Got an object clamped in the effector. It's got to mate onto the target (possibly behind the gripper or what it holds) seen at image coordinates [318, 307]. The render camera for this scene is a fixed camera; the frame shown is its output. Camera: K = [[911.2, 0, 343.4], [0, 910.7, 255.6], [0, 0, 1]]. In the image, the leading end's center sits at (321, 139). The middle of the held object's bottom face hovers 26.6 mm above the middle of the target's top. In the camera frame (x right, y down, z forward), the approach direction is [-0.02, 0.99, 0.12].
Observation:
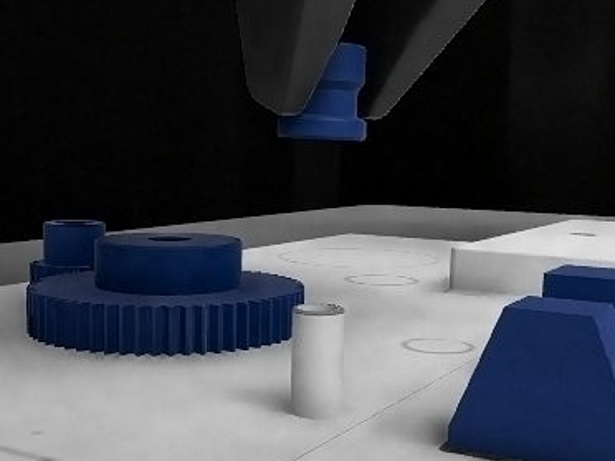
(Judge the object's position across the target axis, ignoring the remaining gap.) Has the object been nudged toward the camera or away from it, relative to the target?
Away from it
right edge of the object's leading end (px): (365, 141)
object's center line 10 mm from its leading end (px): (323, 77)
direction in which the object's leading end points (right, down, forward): [-0.05, 0.99, 0.13]
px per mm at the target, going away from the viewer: 1.1
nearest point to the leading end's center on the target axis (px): (322, 138)
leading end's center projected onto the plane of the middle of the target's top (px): (317, 298)
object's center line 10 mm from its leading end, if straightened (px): (322, 77)
